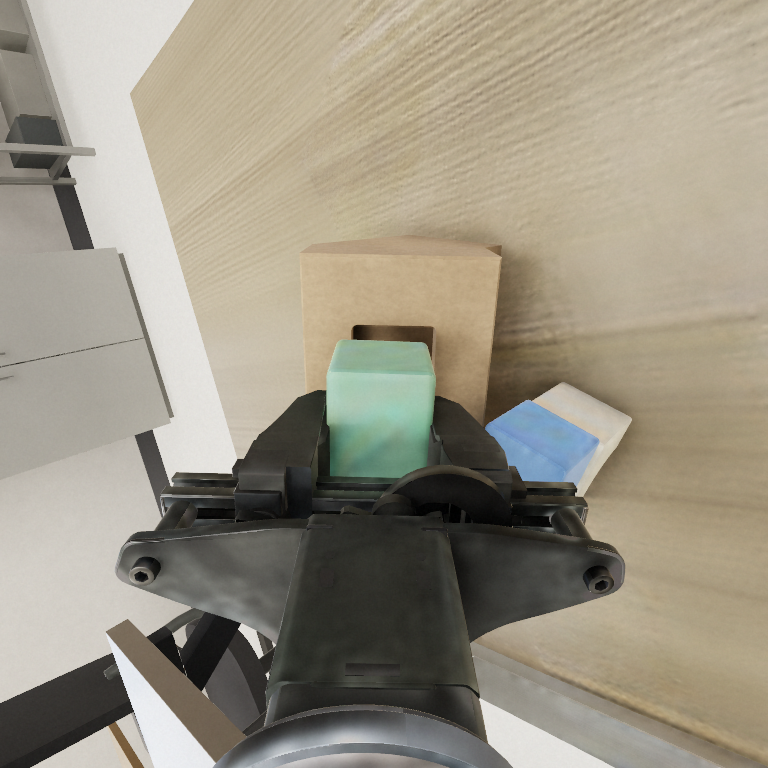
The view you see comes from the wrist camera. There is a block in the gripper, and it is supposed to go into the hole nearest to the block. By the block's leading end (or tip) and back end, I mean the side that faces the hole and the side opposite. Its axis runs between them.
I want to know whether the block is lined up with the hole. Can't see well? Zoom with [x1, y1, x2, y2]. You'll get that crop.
[230, 230, 530, 530]
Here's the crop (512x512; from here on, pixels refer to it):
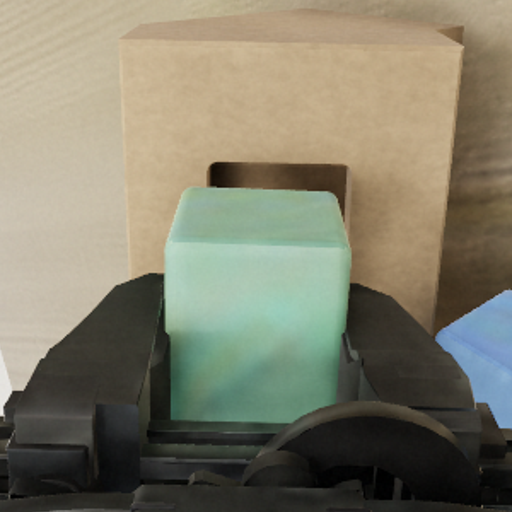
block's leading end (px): [255, 327]
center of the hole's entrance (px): [276, 295]
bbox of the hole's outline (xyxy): [206, 161, 354, 413]
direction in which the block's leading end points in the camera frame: [0.01, -0.37, 0.93]
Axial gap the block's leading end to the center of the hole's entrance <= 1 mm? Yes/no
no
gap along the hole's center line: 15 mm
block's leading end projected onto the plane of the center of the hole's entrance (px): [256, 295]
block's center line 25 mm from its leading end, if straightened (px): [253, 391]
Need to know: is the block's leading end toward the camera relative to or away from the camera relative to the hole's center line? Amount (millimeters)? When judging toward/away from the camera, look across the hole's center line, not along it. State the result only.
0 mm
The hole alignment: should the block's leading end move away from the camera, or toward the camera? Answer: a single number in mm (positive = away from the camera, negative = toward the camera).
0
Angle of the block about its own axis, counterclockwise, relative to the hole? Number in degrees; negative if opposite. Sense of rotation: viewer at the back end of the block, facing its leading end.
-1
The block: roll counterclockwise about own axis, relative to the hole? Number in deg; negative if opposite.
-1
